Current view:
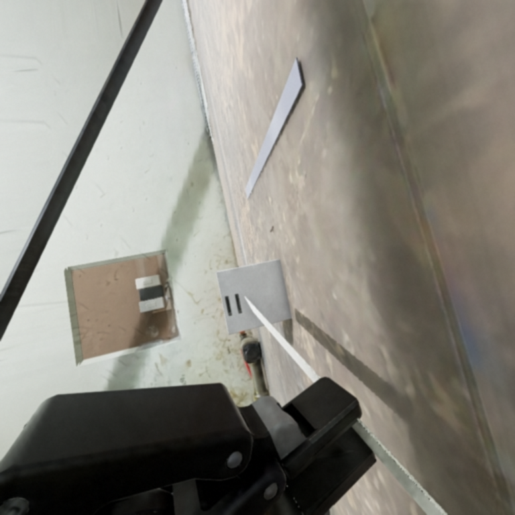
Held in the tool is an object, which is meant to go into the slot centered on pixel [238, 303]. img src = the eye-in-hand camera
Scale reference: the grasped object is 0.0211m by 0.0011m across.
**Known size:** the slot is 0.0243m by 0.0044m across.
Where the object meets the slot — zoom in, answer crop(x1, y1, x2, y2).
crop(200, 230, 300, 330)
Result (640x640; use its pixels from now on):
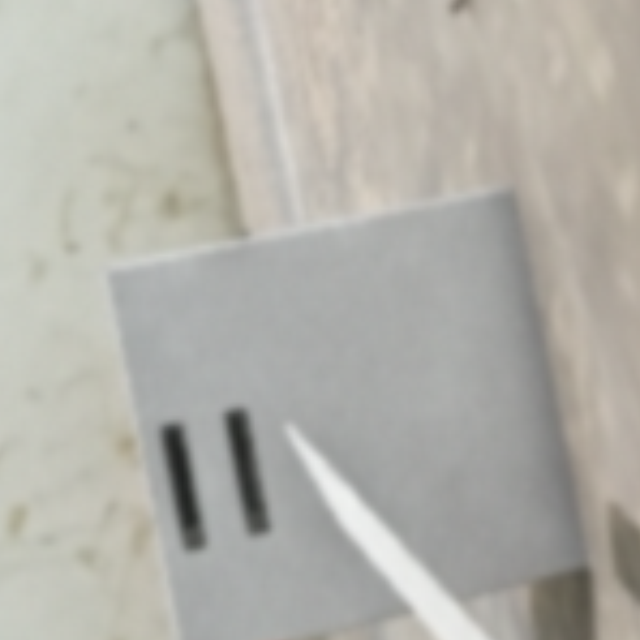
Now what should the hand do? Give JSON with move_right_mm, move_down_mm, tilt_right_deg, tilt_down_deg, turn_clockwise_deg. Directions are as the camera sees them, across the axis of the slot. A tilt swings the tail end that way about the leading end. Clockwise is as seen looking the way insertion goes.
{"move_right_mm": -9.0, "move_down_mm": 3.5, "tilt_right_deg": -7, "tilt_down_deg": -9, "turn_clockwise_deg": 19}
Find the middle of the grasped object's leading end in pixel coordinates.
(314, 472)
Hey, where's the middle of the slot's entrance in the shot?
(247, 472)
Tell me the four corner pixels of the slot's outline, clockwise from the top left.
(223, 412), (246, 407), (271, 531), (248, 537)
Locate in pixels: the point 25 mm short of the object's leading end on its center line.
(356, 519)
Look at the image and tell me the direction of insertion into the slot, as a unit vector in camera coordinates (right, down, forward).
[-0.19, 0.05, 0.98]
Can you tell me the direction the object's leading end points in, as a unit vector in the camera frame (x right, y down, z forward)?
[-0.30, -0.11, 0.95]
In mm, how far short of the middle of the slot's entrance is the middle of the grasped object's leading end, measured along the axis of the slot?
Hard to tell when looking along the axis: about 17 to 47 mm. A look from the side would settle it.
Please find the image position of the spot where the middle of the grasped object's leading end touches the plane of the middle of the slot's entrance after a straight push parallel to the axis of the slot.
(294, 452)
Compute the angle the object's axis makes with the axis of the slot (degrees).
11
